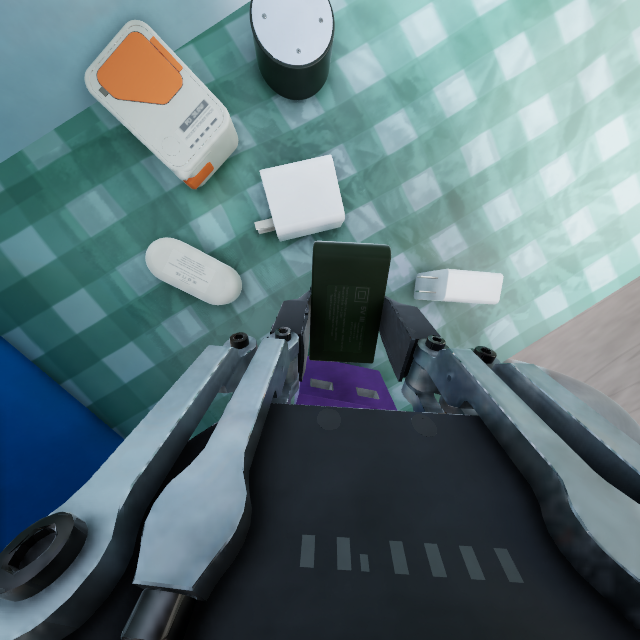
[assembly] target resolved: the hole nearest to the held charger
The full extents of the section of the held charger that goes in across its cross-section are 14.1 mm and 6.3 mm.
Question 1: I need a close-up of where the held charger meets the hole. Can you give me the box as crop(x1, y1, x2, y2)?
crop(260, 280, 380, 400)
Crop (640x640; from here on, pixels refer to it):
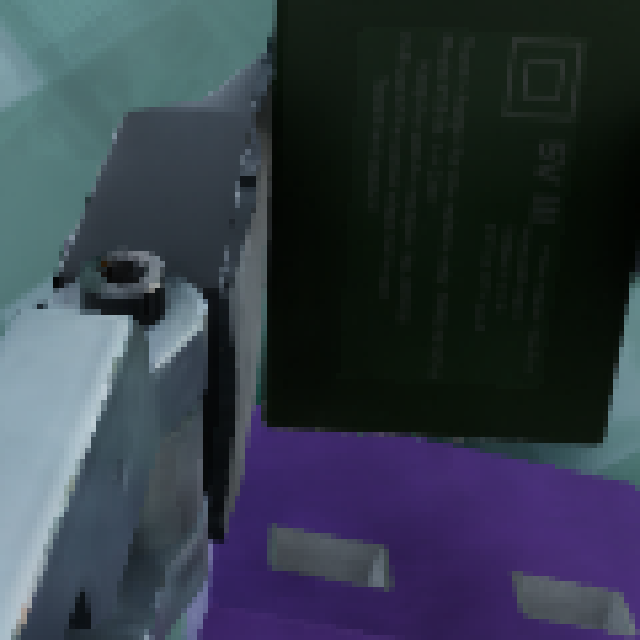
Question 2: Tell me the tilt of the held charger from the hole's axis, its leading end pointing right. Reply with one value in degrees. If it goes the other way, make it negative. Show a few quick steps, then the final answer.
Leading end at (407, 427)
50 mm back along its center line: (440, 65)
If it were straight, that would be at (530, 82)
The difference has a component of 90.7 px left
At about 8.52 px/mm, that's 90.7 / 8.52 = 10.6 mm
Its back end leans asin(10.6 / 50) = 12° that way, so its leading end points right
=> 12
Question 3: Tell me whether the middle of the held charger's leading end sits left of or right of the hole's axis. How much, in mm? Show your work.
Leading end at (407, 427), hole at (329, 556)
Gap along the axis ≈ 24.3 mm
Pushed straight in, it lands at (358, 564)
Its miss has a component of 29.7 px right
Scale that way ≈ 7.01 px/mm
Offset = 29.7 / 7.01 = 4.2 mm
=> 4.2 mm right
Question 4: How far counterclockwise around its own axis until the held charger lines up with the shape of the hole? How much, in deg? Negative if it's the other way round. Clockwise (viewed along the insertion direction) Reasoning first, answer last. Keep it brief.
Across its leading end, its midline runs from (355, 424) to (459, 430)
Matched to the hole, that would run from (355, 426) to (459, 428)
So it's rolled about 3° clockwise
=> 3
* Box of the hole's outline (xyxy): [276, 527, 385, 587]
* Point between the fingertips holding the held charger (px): (441, 69)
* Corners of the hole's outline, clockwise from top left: (276, 527), (380, 547), (385, 587), (276, 566)
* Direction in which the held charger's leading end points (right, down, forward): [-0.05, 0.93, 0.37]
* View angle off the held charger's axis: 58°
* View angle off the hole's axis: 51°
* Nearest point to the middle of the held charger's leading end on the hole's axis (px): (377, 419)
